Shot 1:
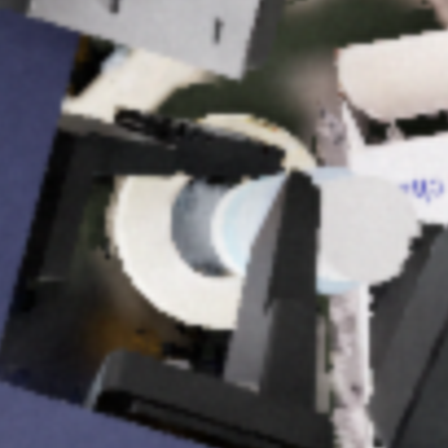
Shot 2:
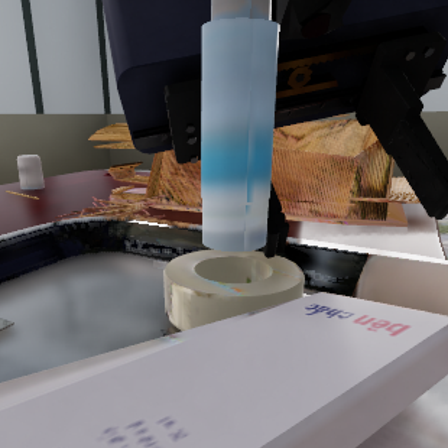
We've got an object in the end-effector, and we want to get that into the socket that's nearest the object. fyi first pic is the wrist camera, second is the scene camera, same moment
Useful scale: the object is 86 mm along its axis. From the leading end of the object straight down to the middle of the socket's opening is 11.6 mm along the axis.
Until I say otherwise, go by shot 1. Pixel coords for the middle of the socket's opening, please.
(229, 221)
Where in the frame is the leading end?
(258, 230)
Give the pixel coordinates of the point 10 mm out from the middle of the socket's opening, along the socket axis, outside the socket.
(236, 220)
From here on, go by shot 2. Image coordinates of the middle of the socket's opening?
(233, 269)
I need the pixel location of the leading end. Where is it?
(234, 241)
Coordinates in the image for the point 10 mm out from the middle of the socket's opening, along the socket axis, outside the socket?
(233, 242)
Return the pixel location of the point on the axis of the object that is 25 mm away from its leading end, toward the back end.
(236, 165)
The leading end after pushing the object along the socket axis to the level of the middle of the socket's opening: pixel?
(233, 274)
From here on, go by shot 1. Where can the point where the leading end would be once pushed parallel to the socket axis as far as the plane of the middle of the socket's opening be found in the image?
(249, 230)
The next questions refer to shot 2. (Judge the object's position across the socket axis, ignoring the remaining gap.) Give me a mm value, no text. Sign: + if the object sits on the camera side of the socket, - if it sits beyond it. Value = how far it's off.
5.1
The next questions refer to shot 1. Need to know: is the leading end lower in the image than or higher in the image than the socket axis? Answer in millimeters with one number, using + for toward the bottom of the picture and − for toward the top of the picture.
+2.1
